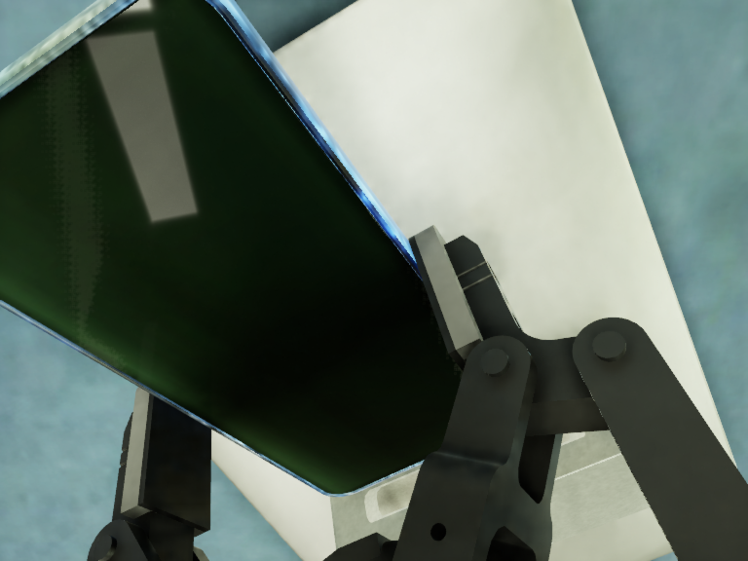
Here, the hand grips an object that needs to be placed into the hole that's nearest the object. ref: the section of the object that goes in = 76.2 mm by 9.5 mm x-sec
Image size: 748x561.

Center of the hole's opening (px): (468, 465)
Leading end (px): (426, 450)
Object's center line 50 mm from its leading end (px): (355, 388)
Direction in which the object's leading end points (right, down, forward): [0.48, 0.56, 0.68]
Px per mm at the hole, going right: 2.6
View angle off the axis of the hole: 29 degrees
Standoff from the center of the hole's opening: 2.54 cm
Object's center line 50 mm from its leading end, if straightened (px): (359, 380)
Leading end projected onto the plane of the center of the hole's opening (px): (452, 478)
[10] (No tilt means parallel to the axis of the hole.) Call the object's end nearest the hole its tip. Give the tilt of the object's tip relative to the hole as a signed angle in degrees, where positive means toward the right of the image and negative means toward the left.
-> +2°
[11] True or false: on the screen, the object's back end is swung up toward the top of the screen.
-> False
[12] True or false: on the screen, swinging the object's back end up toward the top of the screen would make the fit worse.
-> False
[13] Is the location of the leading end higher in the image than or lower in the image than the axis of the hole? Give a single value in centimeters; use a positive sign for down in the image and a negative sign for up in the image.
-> +0.36
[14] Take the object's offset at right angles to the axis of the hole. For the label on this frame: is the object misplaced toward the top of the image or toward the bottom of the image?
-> Bottom
